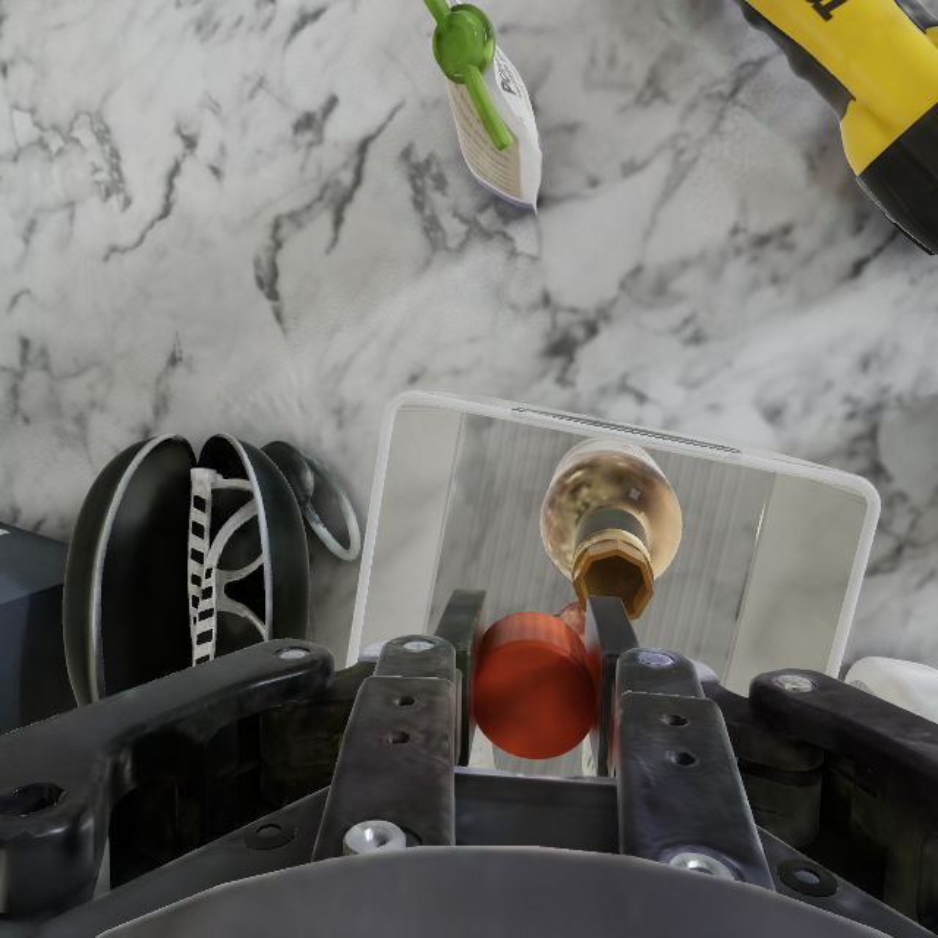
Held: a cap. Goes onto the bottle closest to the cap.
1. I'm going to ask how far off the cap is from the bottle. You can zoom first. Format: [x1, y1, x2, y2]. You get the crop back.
[360, 490, 670, 800]
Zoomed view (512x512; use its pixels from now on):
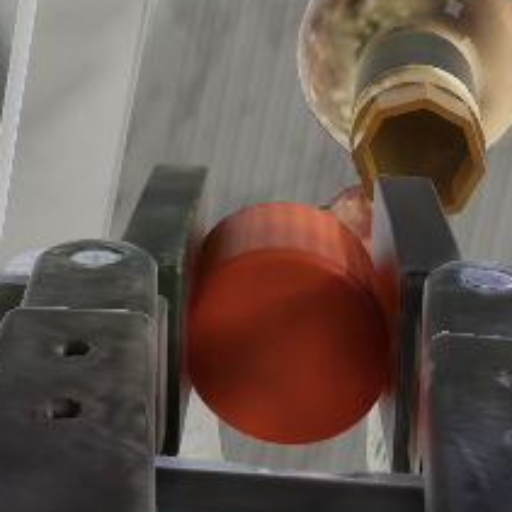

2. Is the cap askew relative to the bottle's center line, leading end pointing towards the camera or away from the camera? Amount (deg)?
1 degree towards

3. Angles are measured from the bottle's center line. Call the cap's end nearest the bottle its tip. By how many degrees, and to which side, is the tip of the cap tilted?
6° to the left

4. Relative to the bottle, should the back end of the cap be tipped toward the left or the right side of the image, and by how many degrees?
Toward the left side, 6 degrees

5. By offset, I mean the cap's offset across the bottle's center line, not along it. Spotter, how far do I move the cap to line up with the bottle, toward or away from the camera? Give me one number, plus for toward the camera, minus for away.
+9.8 mm
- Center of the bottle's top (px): (418, 161)
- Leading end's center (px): (284, 288)
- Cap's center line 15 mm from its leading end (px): (285, 341)
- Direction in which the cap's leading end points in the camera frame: [0.07, -0.14, 0.99]

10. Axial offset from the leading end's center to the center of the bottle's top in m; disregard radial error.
Unclear from nearly end-on: about 0.0180 to 0.0380 m. A look from the side would settle it.
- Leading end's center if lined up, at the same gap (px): (421, 230)
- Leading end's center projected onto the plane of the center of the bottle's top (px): (304, 211)
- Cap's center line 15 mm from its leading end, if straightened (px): (271, 336)
